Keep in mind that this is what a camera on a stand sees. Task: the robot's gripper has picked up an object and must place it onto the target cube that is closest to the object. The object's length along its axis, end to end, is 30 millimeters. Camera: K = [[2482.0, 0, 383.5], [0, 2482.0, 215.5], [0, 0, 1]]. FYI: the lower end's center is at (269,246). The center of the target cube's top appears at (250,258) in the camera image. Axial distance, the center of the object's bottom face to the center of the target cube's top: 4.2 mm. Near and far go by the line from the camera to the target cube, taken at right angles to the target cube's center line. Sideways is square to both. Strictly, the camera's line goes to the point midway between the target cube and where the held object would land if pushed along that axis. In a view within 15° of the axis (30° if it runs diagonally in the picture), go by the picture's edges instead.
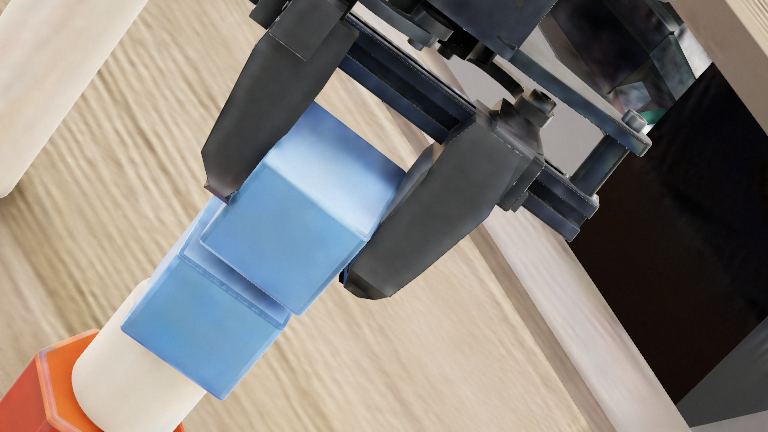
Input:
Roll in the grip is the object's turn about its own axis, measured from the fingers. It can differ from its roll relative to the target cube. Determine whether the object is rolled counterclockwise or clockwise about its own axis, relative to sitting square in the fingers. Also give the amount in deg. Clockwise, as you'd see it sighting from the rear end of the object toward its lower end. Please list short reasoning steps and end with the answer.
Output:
Across its lower end, its midline runs from (219,208) to (320,285)
Square in the fingers, that would run from (218,208) to (320,284)
So it's rolled about 1° clockwise
Final answer: Clockwise, 1°
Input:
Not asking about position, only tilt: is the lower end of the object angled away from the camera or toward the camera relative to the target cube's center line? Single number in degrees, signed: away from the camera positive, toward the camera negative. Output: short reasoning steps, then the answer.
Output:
Lower end at (269,246)
30 mm back along its center line: (338,166)
If it were straight, that would be at (338,162)
The difference has a component of 3.0 px toward the camera
At about 2.57 px/mm, that's 3.0 / 2.57 = 1.2 mm
Its rear end leans asin(1.2 / 30) = 2° that way, so its lower end points away from the camera
Final answer: 2
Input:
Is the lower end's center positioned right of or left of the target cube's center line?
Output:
Right
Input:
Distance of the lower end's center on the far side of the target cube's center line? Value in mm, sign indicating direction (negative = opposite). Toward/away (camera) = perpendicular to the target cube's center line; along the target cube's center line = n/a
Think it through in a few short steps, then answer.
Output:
Lower end at (269,246), target cube at (250,258)
Gap along the axis ≈ 4.2 mm
Pushed straight on, it lands at (260,257)
Its miss has a component of 6.5 px away from the camera
Scale that way ≈ 2.67 px/mm
Offset = 6.5 / 2.67 = 2.4 mm
Final answer: 2.4
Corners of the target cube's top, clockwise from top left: (217,188), (320,263), (285,330), (176,252)
